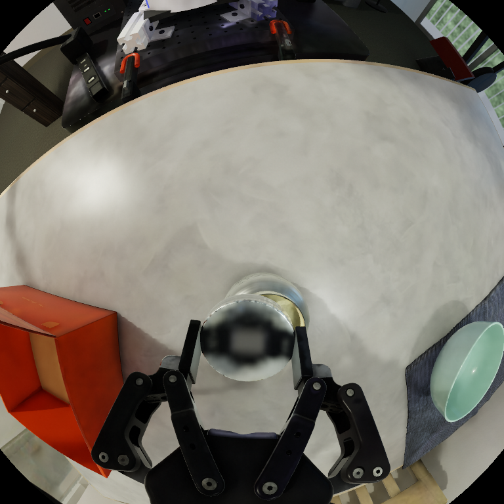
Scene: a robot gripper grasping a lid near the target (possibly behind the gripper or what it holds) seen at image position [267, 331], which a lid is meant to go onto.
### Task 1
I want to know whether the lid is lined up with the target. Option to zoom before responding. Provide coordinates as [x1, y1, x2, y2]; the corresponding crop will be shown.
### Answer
[160, 240, 350, 430]
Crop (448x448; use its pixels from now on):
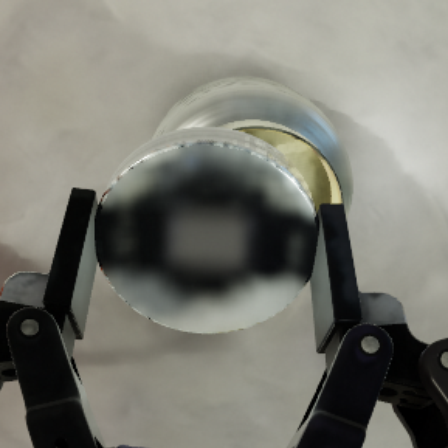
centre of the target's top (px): [253, 215]
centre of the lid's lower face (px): [207, 227]
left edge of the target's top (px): [160, 225]
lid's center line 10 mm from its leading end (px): [206, 243]
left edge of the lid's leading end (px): [103, 233]
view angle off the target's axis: 21°
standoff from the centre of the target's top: 11.2 mm
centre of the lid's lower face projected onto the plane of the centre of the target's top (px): [207, 214]
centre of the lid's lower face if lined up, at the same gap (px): [256, 228]

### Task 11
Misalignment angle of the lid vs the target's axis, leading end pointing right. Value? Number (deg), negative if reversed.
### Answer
2

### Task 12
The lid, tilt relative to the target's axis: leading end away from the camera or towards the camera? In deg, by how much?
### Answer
towards, 7°

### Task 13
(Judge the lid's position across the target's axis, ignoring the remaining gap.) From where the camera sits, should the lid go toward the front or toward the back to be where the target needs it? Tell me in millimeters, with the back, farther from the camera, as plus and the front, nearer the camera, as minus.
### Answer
+2.2 mm

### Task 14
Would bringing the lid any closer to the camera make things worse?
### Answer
Yes

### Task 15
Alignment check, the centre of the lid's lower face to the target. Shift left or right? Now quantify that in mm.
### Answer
right, 14.4 mm

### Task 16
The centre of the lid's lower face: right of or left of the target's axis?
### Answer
left
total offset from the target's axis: 14.6 mm
